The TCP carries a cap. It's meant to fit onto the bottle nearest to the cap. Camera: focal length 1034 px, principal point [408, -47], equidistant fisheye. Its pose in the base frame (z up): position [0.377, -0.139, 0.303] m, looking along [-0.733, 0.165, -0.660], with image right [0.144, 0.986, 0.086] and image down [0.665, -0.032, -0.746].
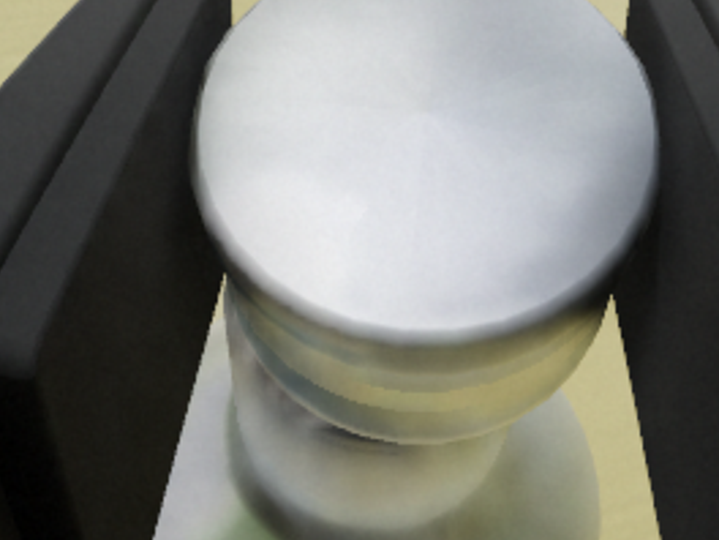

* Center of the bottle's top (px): [387, 298]
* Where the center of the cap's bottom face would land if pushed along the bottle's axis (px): [411, 308]

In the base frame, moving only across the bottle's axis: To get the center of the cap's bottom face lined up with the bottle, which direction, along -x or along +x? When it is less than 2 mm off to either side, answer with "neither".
neither
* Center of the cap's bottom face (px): [419, 267]
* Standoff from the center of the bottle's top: 6.6 mm

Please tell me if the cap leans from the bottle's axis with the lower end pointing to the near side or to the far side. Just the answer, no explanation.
Far side

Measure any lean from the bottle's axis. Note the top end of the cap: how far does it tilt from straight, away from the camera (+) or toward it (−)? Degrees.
-8°
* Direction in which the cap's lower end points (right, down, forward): [-0.01, 0.66, 0.75]

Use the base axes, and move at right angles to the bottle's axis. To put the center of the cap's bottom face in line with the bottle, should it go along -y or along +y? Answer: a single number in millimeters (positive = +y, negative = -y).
-1.9
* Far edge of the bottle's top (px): [409, 170]
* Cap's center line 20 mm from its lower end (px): [426, 133]

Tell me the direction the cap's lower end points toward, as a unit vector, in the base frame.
[-0.11, 0.09, -0.99]

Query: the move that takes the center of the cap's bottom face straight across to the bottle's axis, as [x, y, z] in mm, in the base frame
[-1.1, -1.9, 0.0]
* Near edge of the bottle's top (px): [361, 448]

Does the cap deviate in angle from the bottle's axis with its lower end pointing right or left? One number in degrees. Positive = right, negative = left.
3

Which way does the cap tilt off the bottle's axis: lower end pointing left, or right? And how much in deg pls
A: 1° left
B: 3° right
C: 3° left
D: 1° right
B
